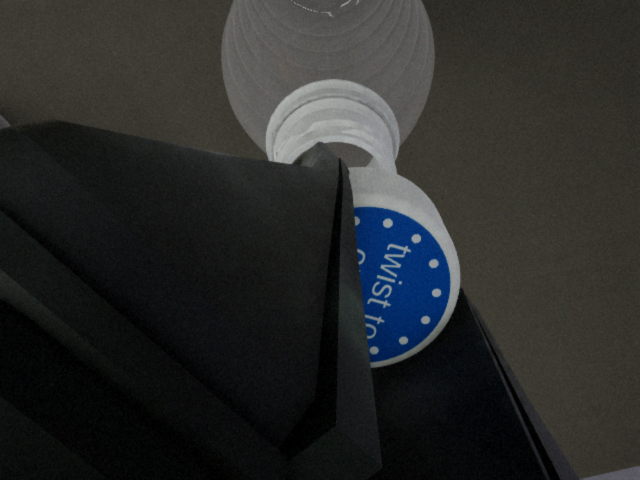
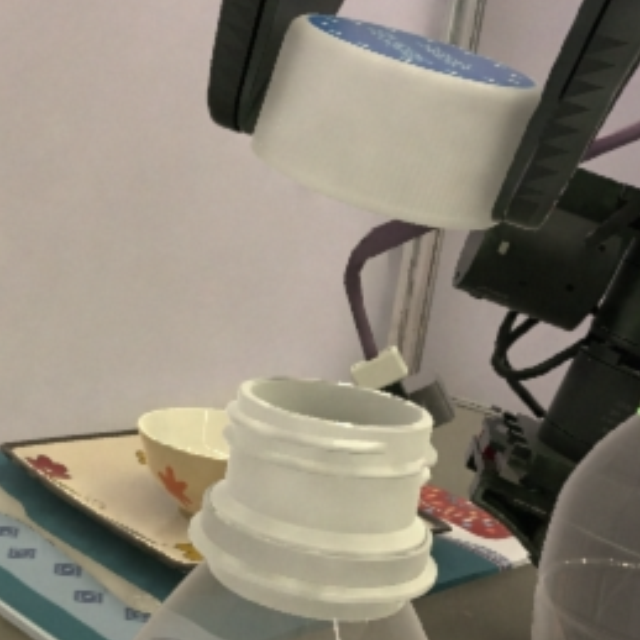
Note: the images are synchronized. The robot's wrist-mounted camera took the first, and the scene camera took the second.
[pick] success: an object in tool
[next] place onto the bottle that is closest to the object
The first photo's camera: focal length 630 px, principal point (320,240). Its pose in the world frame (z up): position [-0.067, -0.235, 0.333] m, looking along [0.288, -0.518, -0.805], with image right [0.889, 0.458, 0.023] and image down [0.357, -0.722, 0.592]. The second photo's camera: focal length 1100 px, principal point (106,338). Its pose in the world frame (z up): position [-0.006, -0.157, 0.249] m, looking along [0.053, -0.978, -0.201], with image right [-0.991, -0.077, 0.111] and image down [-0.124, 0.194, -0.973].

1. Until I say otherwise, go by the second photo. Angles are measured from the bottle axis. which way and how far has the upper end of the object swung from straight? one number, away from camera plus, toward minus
-12°
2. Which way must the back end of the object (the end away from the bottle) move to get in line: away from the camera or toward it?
Away from the camera
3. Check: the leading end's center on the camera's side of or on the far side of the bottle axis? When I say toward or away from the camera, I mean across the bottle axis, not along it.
camera's side
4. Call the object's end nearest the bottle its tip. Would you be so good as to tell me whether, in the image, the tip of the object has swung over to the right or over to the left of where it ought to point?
It has swung 10° over to the left.
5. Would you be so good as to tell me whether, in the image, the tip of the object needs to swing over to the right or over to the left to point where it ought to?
It needs to swing 10° over to the right.
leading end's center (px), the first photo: (359,251)
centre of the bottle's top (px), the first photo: (335,187)
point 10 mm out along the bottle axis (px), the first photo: (337,213)
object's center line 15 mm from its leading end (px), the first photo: (364,286)
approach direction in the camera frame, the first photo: [-0.02, -0.59, 0.81]
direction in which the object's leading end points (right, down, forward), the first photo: [0.00, -0.35, 0.94]
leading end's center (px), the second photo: (373,178)
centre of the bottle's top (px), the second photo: (334,399)
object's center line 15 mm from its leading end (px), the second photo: (418,53)
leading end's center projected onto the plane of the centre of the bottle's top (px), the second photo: (336,410)
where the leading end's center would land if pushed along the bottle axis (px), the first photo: (349,169)
